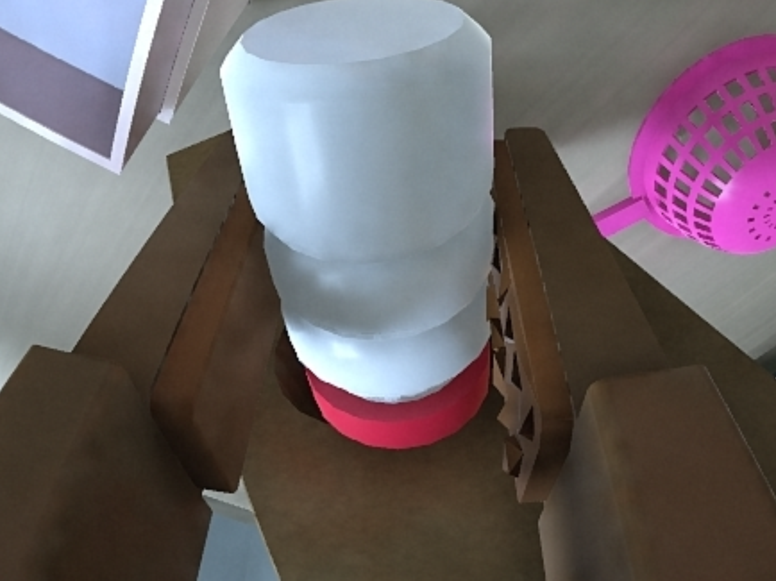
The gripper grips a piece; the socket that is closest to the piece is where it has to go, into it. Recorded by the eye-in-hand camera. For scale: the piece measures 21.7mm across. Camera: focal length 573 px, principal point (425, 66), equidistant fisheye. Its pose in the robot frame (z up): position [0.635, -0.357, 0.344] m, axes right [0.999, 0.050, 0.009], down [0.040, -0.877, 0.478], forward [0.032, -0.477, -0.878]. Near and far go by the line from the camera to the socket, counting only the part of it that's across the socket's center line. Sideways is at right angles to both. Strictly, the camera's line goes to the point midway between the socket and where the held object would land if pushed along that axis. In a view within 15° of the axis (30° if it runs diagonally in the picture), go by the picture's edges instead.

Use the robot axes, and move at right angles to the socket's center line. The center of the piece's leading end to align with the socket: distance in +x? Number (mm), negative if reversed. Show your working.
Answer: Move right ≈ -3.2 mm, along [0.90, 0.20, -0.39]
Move away from the camera ≈ 10.5 mm, along [-0.38, -0.09, -0.92]
x: -3.2 × 0.9 + 10.5 × -0.38 = -6.9 mm
So: -6.9

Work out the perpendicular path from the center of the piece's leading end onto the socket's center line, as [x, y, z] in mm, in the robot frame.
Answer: [-6.8, -1.5, -8.4]

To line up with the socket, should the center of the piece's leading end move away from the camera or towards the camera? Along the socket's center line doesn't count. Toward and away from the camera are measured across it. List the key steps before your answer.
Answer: Leading end at (401, 380), socket at (358, 347)
Gap along the axis ≈ 4.2 mm
Pushed straight in, it lands at (408, 396)
Its miss has a component of 64.8 px towards the camera
Scale that way ≈ 6.18 px/mm
Offset = 64.8 / 6.18 = 10.5 mm
So: Away

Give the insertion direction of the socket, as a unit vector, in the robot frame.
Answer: [0.22, -0.98, 0.00]

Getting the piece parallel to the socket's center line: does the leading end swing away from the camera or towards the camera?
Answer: Away

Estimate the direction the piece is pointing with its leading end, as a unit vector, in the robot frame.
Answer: [0.12, -0.99, 0.13]

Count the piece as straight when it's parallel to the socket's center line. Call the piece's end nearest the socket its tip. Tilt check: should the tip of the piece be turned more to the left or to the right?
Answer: right
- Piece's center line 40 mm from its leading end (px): (357, 69)
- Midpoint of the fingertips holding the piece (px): (384, 185)
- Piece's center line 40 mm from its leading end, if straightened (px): (295, 104)
